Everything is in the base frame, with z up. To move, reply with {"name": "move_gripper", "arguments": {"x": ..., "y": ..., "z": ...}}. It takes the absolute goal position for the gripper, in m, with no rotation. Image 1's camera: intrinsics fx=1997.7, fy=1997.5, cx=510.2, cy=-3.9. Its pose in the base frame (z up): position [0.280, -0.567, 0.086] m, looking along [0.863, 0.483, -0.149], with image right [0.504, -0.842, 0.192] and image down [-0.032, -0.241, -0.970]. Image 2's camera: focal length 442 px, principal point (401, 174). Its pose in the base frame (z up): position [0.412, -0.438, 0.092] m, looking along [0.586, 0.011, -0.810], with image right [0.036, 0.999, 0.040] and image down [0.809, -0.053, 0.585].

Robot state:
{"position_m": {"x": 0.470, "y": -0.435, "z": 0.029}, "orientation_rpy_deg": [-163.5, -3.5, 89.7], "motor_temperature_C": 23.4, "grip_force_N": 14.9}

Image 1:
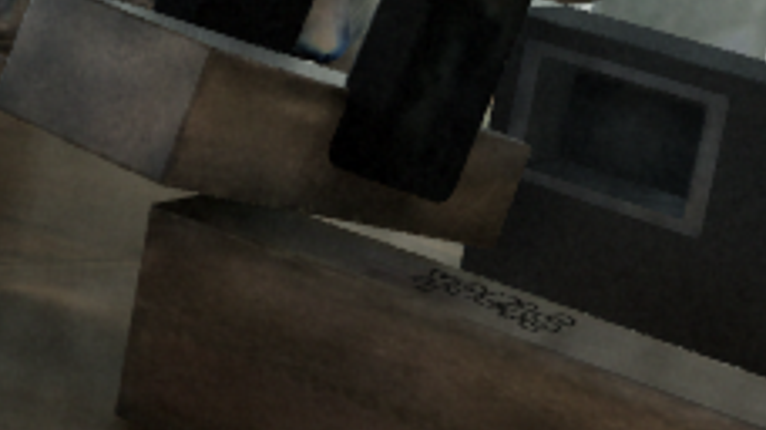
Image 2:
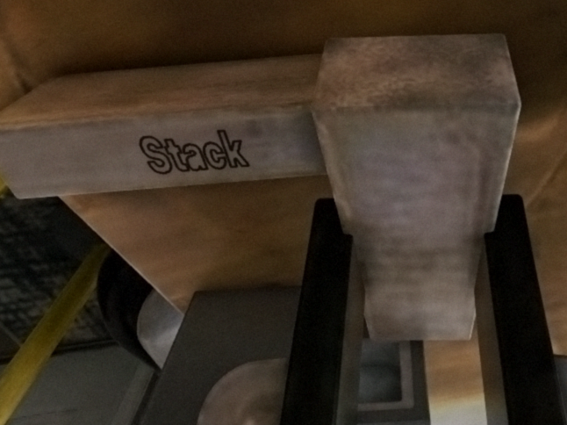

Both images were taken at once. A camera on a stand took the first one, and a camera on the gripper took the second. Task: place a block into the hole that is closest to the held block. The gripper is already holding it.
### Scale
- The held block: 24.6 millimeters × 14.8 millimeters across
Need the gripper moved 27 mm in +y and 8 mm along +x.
{"name": "move_gripper", "arguments": {"x": 0.478, "y": -0.408, "z": 0.029}}
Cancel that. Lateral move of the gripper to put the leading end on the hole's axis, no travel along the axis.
{"name": "move_gripper", "arguments": {"x": 0.470, "y": -0.454, "z": 0.038}}
